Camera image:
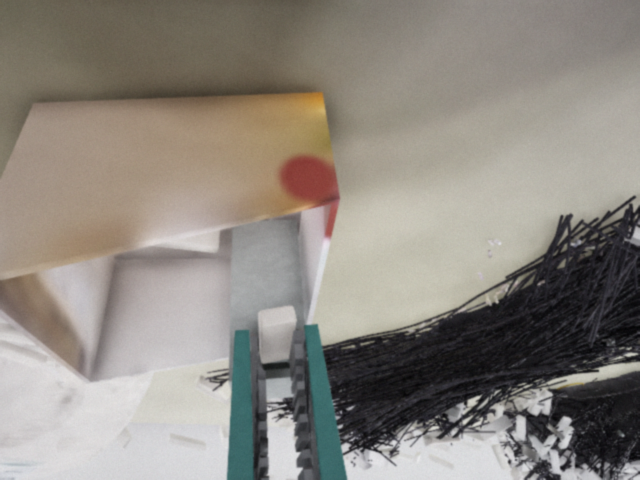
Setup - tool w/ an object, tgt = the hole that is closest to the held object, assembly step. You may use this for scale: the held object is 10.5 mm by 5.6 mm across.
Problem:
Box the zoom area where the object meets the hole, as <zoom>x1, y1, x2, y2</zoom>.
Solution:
<zoom>210, 290, 310, 390</zoom>
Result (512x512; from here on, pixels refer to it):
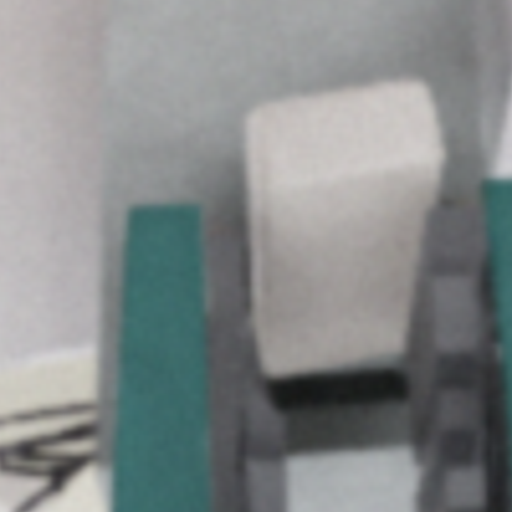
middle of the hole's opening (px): (331, 354)
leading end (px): (333, 328)
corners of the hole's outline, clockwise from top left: (242, 309), (416, 298), (422, 399), (244, 411)
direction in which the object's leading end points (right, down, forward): [-0.11, 0.57, 0.82]
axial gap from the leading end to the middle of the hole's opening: 0.7 mm
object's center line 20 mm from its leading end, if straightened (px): (335, 219)
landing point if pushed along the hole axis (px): (333, 331)
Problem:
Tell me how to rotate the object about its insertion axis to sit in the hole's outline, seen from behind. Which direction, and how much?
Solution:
Clockwise, 9 degrees
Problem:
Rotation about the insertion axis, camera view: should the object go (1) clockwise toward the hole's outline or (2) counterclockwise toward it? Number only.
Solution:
1
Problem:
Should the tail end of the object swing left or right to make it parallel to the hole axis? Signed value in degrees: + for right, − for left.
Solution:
-1
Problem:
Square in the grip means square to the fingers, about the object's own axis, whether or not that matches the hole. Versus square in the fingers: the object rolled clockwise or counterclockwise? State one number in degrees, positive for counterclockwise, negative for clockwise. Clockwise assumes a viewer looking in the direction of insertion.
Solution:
7
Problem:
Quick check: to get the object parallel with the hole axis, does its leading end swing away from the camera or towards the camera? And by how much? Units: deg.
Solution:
1° away
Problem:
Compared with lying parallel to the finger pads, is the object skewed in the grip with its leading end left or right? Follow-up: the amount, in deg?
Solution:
0°
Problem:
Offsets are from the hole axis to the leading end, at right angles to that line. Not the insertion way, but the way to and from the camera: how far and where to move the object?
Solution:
1.6 mm closer to the camera
